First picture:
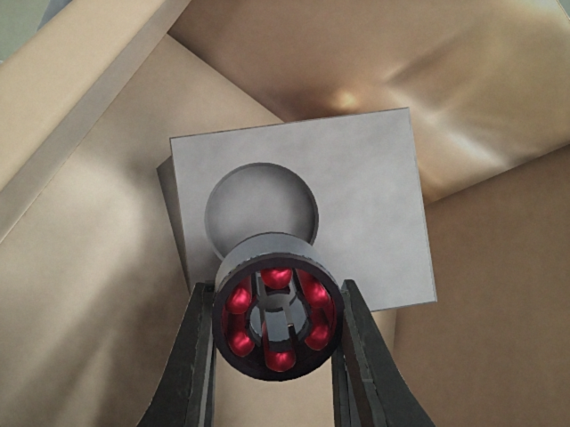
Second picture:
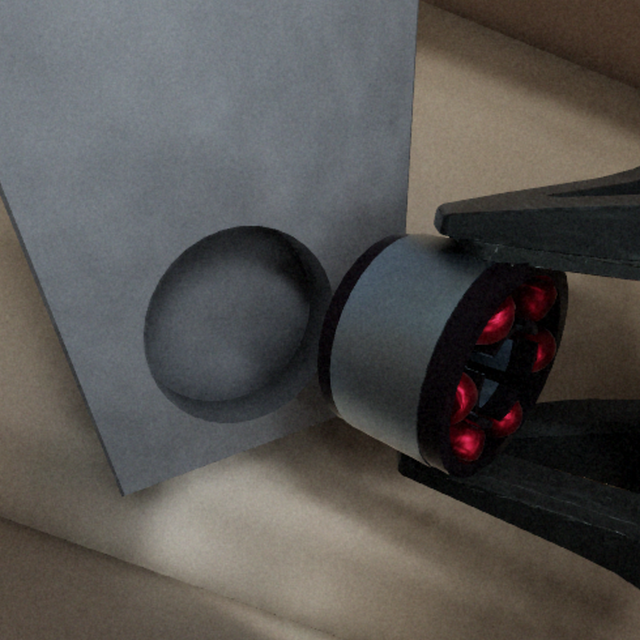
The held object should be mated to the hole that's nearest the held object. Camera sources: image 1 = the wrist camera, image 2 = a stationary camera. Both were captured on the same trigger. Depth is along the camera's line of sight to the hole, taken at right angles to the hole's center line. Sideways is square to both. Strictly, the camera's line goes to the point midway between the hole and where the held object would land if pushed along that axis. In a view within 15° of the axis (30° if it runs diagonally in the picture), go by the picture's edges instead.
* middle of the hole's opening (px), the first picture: (261, 219)
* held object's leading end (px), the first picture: (272, 285)
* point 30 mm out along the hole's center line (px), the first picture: (262, 218)
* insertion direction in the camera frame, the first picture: [-0.06, 0.02, 1.00]
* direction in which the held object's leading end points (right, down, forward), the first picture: [-0.10, -0.23, 0.97]
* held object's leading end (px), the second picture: (385, 334)
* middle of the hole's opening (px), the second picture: (246, 334)
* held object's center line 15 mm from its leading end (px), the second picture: (456, 358)
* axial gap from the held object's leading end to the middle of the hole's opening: 16.6 mm
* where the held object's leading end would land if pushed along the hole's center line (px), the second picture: (338, 306)
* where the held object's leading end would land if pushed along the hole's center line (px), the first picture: (271, 278)
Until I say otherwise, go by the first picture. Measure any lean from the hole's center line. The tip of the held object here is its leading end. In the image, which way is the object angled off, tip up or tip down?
Tip up
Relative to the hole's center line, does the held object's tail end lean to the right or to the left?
right
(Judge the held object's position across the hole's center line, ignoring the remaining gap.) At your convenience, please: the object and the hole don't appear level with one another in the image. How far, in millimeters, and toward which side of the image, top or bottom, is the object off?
Toward the bottom, 20.7 mm
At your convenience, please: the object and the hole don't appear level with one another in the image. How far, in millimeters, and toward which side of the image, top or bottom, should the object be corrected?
Toward the top, 20.7 mm
